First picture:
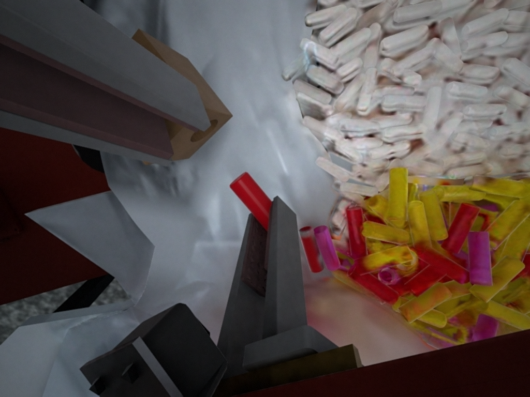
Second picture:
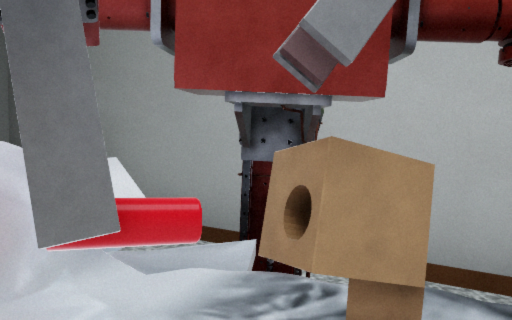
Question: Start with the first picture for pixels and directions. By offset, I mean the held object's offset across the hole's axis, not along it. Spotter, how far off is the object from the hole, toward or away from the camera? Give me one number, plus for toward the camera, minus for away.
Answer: -9 mm
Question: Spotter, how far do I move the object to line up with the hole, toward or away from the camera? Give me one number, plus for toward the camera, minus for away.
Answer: +9 mm
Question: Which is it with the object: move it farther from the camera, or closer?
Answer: Move it closer to the camera, 9 mm.
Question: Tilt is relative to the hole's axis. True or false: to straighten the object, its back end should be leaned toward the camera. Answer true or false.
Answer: true
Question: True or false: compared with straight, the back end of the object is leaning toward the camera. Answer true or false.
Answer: false
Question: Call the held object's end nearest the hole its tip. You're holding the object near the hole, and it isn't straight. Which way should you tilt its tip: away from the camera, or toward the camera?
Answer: away
